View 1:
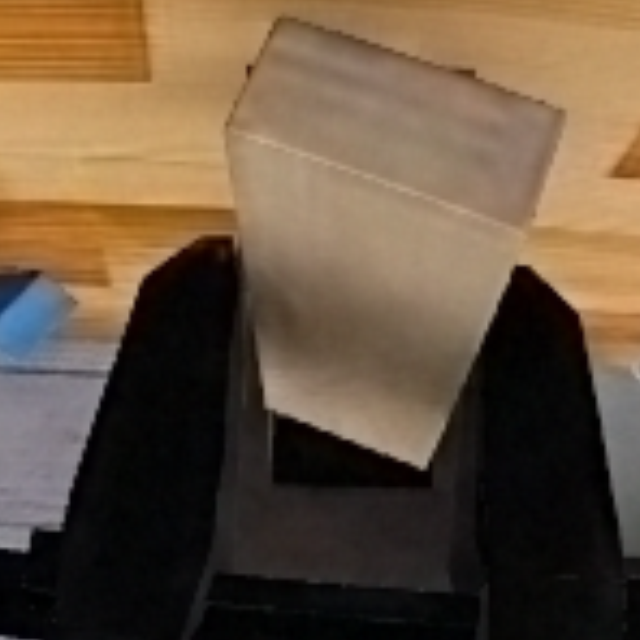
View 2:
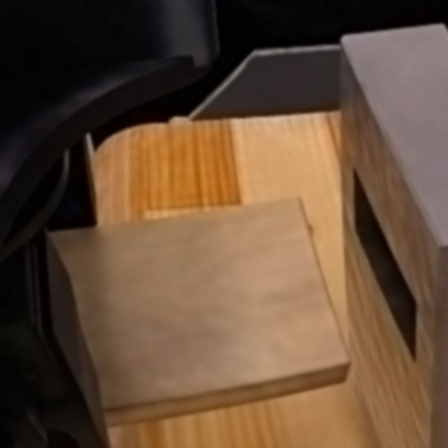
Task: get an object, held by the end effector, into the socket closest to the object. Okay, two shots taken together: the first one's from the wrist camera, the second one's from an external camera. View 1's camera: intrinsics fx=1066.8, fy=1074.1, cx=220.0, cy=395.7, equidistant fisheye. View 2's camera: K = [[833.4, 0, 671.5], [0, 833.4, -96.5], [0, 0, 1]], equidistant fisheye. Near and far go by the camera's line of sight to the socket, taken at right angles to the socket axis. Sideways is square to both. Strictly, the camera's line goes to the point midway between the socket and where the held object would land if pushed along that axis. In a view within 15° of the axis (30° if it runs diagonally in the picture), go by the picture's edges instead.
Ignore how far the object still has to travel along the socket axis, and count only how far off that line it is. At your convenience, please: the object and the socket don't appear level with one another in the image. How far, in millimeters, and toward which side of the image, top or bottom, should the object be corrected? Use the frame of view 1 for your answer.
Toward the bottom, 4.6 mm
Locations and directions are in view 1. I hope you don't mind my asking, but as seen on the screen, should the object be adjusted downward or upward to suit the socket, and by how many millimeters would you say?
Downward, 4.6 mm
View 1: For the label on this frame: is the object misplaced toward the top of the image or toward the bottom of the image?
Top
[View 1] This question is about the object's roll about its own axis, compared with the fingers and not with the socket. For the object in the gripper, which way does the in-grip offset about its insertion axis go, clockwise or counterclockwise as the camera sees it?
clockwise
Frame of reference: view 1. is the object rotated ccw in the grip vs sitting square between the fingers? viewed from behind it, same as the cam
no
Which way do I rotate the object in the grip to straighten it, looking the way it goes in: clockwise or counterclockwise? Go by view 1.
counterclockwise
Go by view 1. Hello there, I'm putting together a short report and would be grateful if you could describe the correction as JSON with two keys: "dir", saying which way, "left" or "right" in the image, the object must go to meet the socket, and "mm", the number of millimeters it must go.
{"dir": "left", "mm": 0.7}
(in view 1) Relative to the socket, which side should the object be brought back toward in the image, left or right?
Left
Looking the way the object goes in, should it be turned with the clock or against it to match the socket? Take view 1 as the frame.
Against it
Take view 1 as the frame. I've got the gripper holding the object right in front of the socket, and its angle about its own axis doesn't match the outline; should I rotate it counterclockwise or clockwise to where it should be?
Rotate it 21° counterclockwise.
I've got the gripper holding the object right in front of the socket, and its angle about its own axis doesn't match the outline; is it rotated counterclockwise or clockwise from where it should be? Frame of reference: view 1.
It's rotated 21° clockwise from where it should be.
